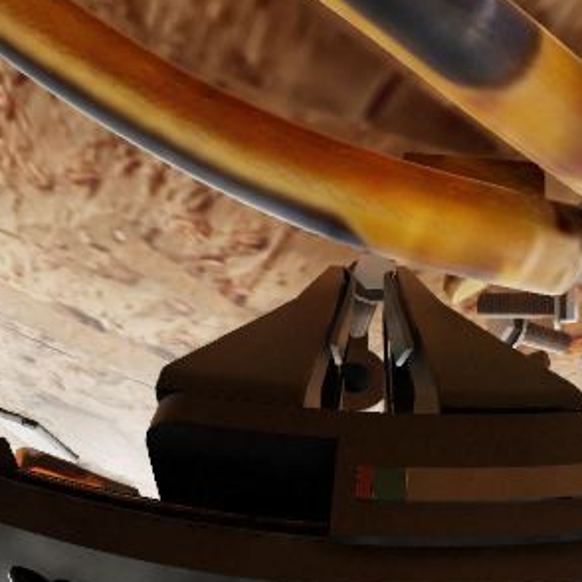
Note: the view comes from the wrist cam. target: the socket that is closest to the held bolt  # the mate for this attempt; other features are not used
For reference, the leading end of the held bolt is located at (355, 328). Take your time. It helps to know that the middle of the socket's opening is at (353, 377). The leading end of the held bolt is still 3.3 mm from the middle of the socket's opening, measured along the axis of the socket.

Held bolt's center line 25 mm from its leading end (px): (375, 270)
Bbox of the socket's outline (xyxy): [337, 363, 369, 392]
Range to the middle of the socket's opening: 17.1 cm
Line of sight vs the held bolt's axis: 35°
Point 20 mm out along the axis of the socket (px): (365, 346)
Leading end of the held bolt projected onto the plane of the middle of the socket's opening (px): (353, 333)
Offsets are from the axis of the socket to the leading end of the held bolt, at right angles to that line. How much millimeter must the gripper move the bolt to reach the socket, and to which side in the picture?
4.1 mm to the right
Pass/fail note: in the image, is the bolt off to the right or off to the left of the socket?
Off to the left
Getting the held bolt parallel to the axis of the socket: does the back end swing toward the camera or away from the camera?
Toward
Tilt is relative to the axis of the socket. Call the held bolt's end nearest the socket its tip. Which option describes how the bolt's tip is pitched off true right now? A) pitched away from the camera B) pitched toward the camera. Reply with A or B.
B
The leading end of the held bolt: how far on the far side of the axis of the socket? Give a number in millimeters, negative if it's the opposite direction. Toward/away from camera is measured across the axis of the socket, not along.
12.5
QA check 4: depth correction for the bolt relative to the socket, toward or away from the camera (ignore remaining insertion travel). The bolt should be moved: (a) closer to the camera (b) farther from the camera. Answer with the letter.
a
